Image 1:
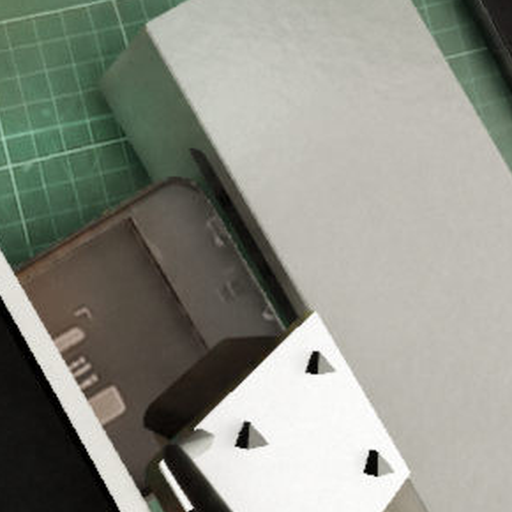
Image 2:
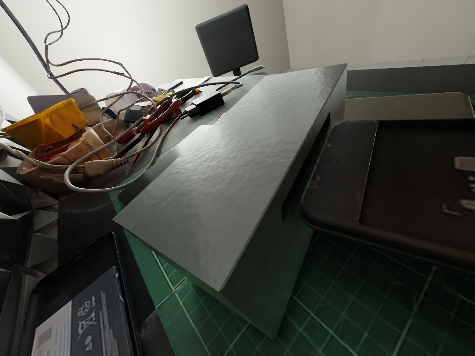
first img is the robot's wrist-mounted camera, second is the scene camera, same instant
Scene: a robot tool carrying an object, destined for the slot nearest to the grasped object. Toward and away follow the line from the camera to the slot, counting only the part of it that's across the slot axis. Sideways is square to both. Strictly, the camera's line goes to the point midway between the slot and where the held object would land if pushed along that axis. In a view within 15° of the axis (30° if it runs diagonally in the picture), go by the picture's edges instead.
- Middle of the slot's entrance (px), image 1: (264, 268)
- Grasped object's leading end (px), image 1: (255, 275)
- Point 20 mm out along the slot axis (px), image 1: (197, 309)
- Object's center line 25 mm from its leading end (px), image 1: (175, 325)
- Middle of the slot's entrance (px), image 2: (311, 157)
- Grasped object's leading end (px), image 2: (315, 162)
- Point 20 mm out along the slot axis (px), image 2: (361, 162)
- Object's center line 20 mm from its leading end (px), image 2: (365, 167)
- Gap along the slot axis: 1.4 mm
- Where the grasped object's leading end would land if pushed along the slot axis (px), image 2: (312, 162)
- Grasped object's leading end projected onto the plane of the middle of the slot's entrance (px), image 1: (259, 273)

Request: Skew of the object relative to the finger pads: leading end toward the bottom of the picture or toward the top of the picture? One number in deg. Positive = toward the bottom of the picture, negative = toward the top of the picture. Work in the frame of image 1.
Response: -1

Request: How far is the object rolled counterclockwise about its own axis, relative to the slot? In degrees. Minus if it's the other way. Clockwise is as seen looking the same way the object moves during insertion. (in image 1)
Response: 1

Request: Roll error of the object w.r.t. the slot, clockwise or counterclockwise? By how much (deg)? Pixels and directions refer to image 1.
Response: Counterclockwise, 1 degree

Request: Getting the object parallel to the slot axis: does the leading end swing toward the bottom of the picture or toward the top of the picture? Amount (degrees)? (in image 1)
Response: Down, 1 degree

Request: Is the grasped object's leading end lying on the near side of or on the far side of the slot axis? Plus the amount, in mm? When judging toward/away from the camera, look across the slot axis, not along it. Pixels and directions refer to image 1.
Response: Far side, 5.2 mm

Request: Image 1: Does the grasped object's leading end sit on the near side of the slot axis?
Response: No
